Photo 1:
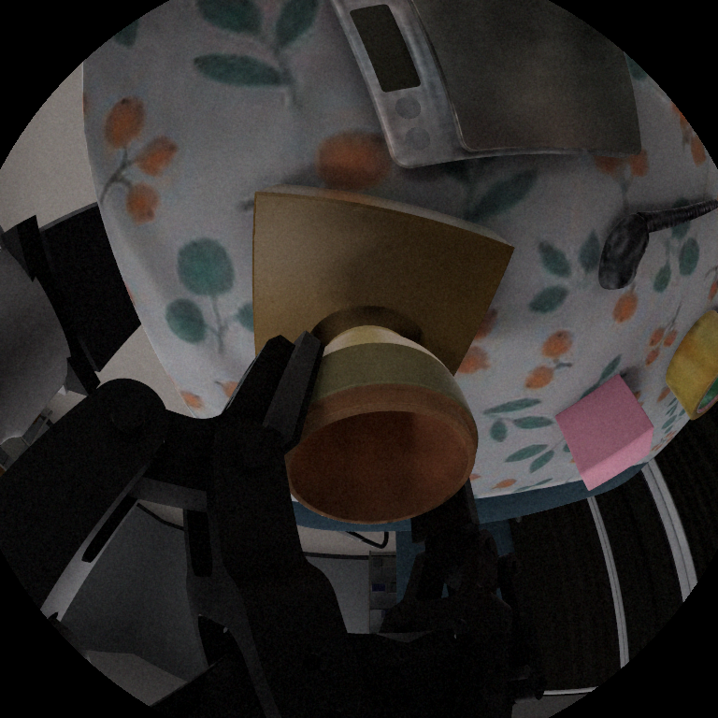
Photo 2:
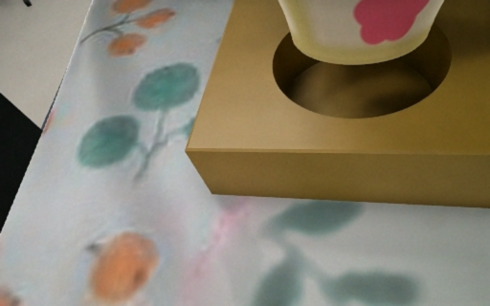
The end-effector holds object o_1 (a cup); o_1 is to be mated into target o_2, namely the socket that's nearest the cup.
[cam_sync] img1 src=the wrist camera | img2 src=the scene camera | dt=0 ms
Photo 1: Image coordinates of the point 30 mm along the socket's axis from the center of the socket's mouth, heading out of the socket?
(366,415)

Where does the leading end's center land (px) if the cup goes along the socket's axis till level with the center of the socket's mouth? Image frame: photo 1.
(368,358)

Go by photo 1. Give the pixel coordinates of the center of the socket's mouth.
(367,361)

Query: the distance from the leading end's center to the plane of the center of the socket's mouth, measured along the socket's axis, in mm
7.0

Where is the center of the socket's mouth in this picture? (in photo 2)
(355,53)

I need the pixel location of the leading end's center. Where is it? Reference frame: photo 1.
(367,369)

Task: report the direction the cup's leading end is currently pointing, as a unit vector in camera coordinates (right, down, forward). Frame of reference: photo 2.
[0.16, 0.73, 0.67]

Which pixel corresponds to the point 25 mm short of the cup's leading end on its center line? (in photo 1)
(372,407)

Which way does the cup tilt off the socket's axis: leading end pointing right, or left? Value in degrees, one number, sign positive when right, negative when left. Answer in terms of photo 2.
-1

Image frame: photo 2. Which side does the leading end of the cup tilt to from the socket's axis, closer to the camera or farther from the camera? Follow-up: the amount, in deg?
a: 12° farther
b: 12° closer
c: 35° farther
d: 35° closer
b

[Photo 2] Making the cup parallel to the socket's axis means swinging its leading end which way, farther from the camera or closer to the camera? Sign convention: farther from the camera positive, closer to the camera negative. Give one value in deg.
12

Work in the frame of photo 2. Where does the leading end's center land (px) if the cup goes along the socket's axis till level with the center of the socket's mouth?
(356,51)

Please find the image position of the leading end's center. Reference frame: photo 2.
(356,33)

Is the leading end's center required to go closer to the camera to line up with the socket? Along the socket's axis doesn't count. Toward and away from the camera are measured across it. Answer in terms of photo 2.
Yes
